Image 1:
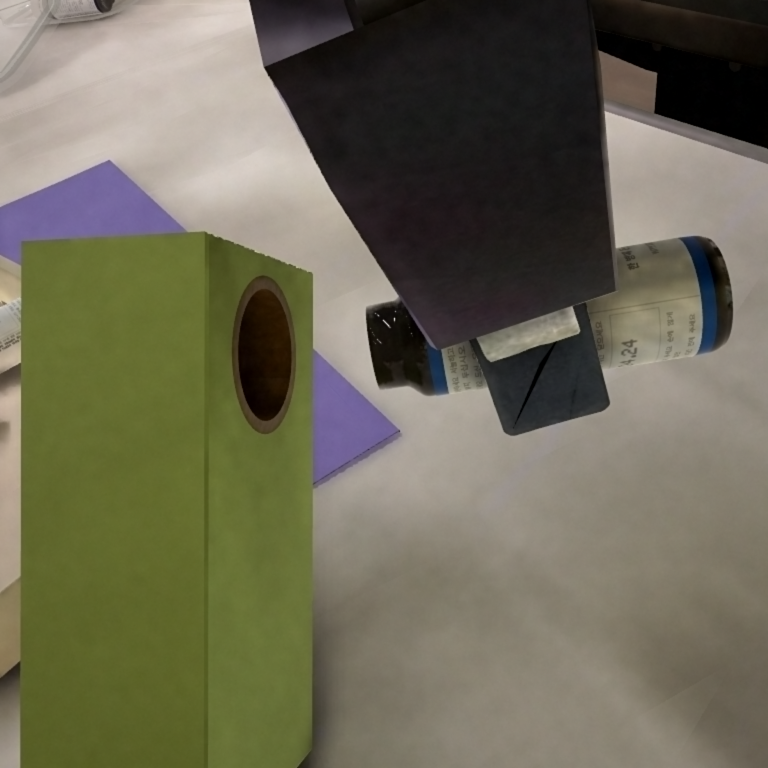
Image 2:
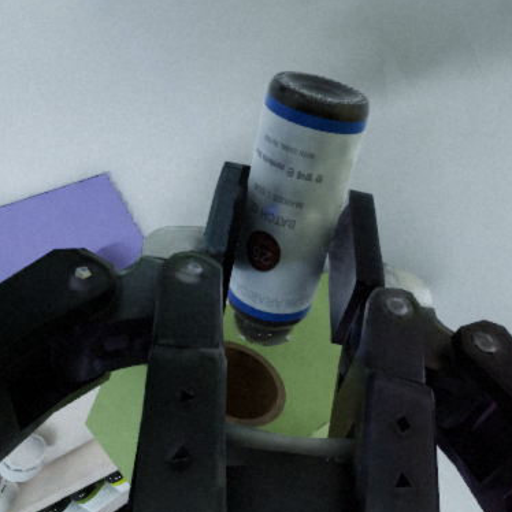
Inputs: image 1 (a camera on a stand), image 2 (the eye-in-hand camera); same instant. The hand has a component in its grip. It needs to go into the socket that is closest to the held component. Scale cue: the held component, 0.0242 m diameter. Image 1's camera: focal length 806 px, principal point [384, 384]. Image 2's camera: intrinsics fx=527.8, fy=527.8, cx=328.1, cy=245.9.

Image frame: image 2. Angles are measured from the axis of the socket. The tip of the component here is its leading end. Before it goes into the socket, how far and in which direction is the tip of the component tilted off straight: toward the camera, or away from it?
4° away from the camera

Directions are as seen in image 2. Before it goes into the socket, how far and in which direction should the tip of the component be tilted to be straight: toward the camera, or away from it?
4° toward the camera

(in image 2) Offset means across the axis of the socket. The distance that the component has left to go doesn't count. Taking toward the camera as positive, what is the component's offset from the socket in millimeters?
0.8 mm

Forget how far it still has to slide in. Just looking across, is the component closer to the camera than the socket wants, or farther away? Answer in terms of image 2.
closer

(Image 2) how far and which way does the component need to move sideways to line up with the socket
1.5 mm right

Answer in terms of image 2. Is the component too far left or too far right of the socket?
left

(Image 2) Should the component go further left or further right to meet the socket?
right

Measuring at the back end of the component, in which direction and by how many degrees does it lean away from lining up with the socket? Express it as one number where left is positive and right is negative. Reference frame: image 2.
+12°

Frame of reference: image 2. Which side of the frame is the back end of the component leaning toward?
Left

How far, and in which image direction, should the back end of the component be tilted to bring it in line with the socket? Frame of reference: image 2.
12° to the right
